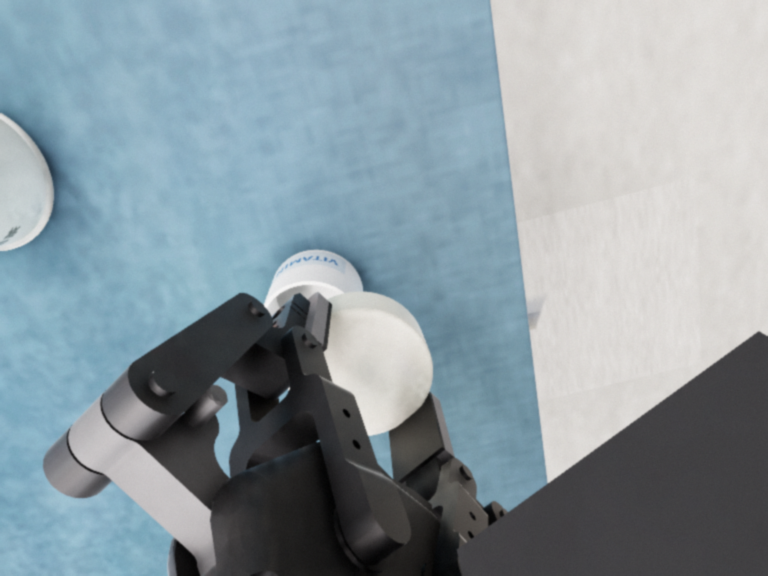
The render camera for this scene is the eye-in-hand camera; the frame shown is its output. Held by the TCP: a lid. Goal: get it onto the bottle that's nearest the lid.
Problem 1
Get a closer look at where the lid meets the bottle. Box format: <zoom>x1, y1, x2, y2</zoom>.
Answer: <zoom>250, 170, 570, 490</zoom>
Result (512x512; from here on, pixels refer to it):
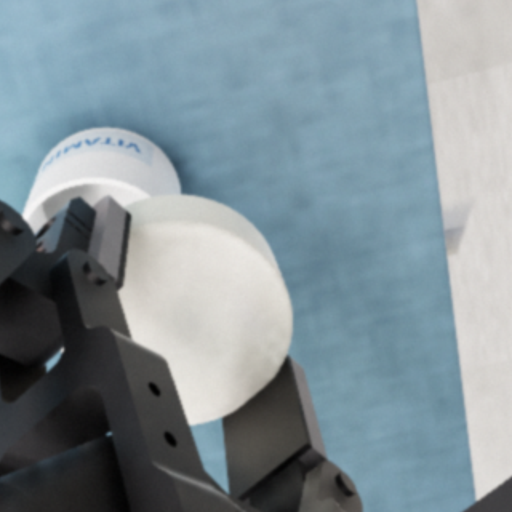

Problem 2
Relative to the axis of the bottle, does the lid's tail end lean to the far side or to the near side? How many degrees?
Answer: 1 degree to the near side

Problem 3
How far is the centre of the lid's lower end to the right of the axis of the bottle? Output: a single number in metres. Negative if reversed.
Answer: +0.022

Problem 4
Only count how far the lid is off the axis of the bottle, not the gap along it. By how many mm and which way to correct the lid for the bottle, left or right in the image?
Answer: 22 mm left

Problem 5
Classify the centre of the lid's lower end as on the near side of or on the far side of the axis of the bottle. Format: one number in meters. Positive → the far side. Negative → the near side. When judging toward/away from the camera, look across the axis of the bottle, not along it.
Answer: -0.008

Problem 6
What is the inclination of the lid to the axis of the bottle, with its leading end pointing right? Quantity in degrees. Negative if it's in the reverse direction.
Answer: -1
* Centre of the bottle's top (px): (97, 255)
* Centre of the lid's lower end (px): (174, 291)
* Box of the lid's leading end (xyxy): [68, 193, 278, 380]
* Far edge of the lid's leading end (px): (164, 380)
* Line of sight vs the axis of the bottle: 27 degrees
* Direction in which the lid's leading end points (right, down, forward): [-0.06, -0.37, 0.93]
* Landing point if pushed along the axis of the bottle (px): (174, 236)
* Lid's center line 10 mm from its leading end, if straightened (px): (175, 311)
